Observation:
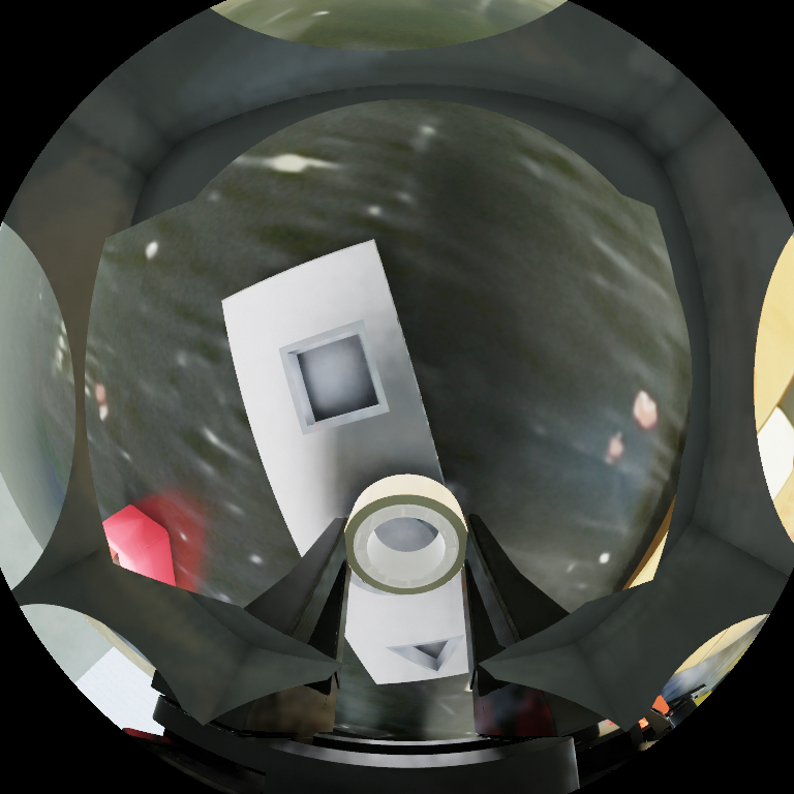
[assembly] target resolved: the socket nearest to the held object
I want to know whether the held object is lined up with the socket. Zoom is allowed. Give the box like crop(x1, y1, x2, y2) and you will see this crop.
crop(230, 390, 560, 720)
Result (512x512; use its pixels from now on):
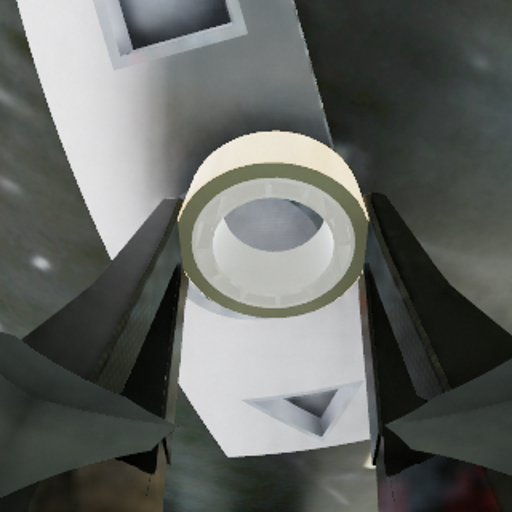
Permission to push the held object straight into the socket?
Not yet. Move the held object 0.0058 m to the left and 0.0216 m further from the camera. Then guide it straight in.
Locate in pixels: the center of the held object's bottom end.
[274, 210]
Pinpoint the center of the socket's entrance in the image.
[246, 255]
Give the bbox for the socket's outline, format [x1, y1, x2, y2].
[172, 189, 323, 310]
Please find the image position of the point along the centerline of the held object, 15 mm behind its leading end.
[273, 243]
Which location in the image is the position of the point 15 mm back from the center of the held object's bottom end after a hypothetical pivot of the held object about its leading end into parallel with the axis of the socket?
[272, 243]
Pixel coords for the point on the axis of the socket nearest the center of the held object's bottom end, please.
[243, 275]
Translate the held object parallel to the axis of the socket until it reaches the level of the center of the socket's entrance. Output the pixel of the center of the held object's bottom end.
[275, 192]
